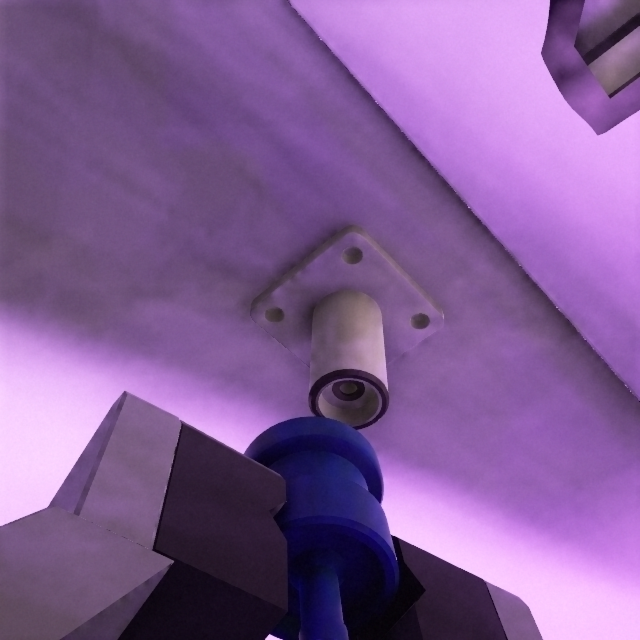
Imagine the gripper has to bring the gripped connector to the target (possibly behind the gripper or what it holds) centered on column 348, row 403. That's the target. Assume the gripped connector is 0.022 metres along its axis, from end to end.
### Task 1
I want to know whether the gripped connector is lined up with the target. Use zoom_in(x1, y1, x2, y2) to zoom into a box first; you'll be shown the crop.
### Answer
zoom_in(100, 250, 490, 640)
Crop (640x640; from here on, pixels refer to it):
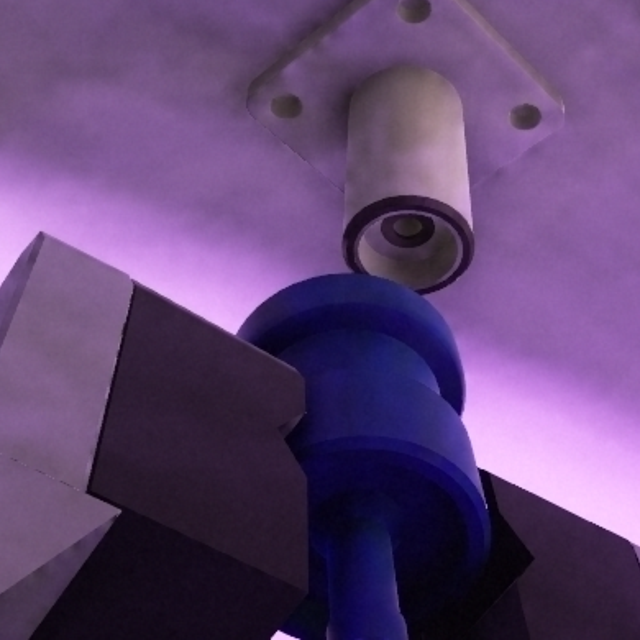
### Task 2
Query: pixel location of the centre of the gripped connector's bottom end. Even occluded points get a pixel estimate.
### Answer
(342, 371)
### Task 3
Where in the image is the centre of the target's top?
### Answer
(408, 251)
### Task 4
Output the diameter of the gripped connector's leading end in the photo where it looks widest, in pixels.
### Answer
234
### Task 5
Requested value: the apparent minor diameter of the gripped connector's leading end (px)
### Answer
197
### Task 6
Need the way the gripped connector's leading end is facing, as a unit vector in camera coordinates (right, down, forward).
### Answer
[-0.07, -0.37, 0.93]
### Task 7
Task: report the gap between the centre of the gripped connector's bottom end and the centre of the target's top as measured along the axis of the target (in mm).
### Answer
8
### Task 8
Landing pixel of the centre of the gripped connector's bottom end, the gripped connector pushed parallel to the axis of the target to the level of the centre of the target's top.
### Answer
(346, 278)
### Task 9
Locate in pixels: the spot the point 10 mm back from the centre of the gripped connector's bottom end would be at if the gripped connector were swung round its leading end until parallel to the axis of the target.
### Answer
(336, 519)
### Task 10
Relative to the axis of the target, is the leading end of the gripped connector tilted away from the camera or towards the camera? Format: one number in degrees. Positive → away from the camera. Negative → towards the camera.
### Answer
14
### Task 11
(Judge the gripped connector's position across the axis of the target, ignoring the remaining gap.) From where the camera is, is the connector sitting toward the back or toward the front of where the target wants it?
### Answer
back
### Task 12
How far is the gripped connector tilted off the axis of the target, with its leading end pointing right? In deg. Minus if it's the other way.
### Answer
-5
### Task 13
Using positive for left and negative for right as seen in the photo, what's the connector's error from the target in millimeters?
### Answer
+4 mm
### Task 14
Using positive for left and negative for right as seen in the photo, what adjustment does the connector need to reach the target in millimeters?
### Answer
-4 mm
